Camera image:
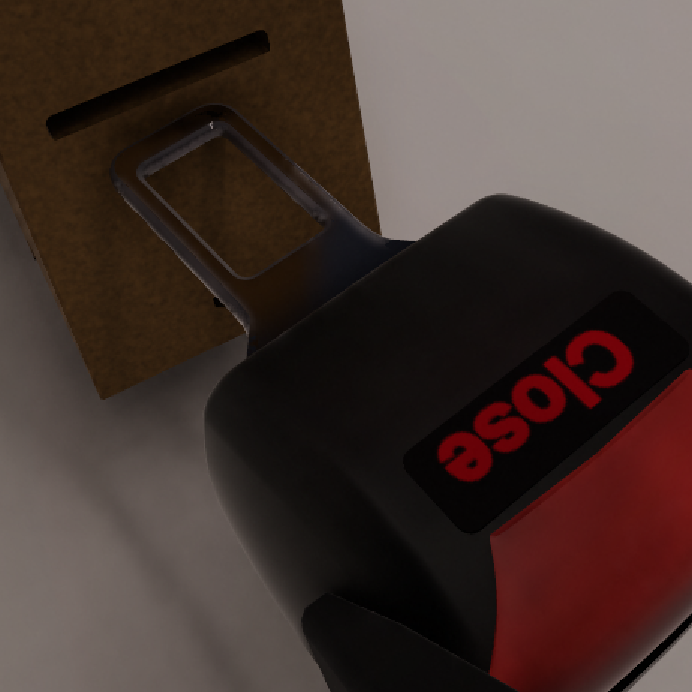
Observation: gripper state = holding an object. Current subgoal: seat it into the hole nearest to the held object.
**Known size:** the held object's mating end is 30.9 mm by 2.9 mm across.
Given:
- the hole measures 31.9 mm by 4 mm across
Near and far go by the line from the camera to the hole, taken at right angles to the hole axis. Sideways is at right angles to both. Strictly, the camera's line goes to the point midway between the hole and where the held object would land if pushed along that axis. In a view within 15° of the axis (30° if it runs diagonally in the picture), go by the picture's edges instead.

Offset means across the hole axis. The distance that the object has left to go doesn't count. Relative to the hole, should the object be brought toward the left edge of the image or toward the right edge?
It should be brought toward the right edge.

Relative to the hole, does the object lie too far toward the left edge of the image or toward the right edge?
It lies too far toward the left edge.
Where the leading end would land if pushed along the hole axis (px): (156, 127)

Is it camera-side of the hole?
No.

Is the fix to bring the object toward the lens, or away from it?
Toward the lens, 6 mm.
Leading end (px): (160, 133)

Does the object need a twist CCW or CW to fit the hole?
It needs a 2.1° twist CCW.

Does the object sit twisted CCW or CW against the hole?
It sits twisted 2.1° CW.
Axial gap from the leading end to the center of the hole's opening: 2 mm
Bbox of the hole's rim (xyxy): [45, 30, 269, 140]

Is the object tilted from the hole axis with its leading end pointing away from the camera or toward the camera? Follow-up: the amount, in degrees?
Toward, 12.1°

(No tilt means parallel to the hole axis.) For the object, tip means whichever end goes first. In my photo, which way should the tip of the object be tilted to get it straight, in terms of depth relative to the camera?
Away from the camera
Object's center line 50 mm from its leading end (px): (410, 375)

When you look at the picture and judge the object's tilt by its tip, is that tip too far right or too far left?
The tip is too far left.

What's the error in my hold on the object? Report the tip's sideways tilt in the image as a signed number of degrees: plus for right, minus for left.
-9.1°
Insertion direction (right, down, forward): [-0.43, -0.52, 0.74]
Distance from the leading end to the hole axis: 7 mm
